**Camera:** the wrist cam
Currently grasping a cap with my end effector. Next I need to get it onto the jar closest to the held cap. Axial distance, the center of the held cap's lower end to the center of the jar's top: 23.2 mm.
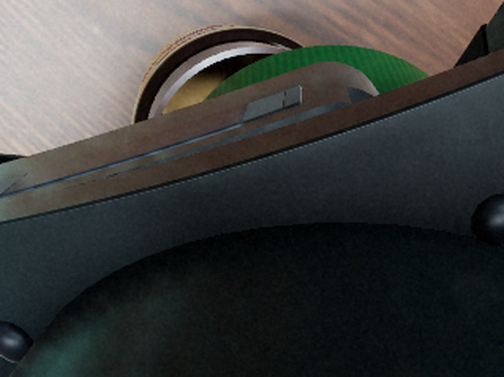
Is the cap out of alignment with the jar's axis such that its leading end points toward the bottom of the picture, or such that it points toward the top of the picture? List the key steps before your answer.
Leading end at (325, 179)
10 mm back along its center line: (331, 206)
If it were straight, that would be at (339, 192)
The difference has a component of 14.6 px toward the bottom of the picture
At about 4.34 px/mm, that's 14.6 / 4.34 = 3.4 mm
Its rear end leans asin(3.4 / 10) = 20° that way, so its leading end points toward the top of the picture
Answer: Up
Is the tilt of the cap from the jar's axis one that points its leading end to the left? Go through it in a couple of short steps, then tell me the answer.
Leading end at (325, 179)
10 mm back along its center line: (331, 206)
If it were straight, that would be at (339, 192)
The difference has a component of 7.5 px to the left
At about 4.51 px/mm, that's 7.5 / 4.51 = 1.7 mm
Its rear end leans asin(1.7 / 10) = 10° that way, so its leading end points to the right
Answer: No
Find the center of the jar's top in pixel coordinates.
(259, 158)
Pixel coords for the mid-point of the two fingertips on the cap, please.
(320, 153)
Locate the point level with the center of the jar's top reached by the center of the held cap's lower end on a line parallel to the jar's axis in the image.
(299, 155)
